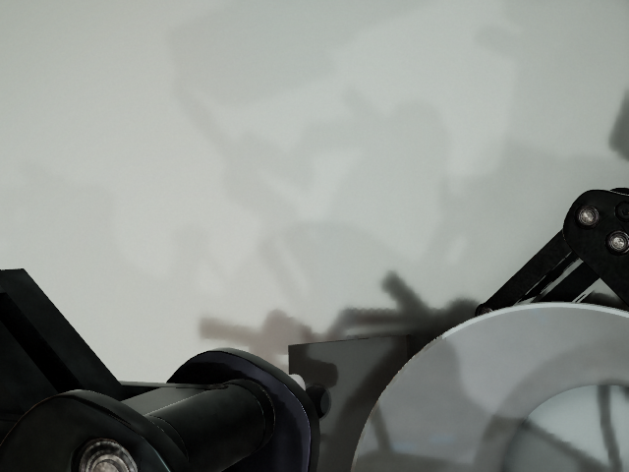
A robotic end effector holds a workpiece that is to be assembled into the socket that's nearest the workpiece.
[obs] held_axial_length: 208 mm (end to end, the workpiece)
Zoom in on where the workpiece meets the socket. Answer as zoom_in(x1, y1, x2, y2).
zoom_in(230, 290, 380, 440)
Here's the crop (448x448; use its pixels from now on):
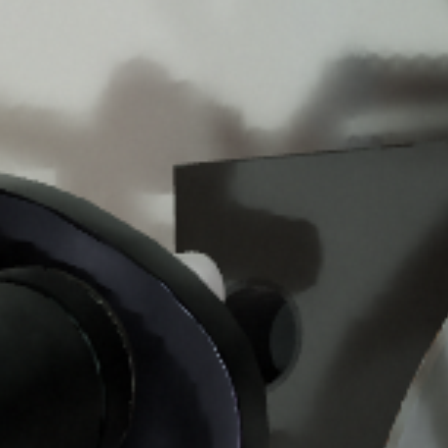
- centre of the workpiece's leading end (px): (192, 295)
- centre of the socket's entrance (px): (253, 338)
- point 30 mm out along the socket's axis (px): (102, 329)
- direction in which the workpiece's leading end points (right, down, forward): [0.59, 0.09, 0.80]
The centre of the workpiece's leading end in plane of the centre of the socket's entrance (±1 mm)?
no
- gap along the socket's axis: 29.1 mm
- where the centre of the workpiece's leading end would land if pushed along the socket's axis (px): (331, 308)
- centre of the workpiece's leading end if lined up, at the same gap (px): (107, 329)
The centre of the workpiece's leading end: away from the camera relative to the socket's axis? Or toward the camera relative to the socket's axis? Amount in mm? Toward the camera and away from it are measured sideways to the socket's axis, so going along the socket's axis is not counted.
toward, 8.9 mm
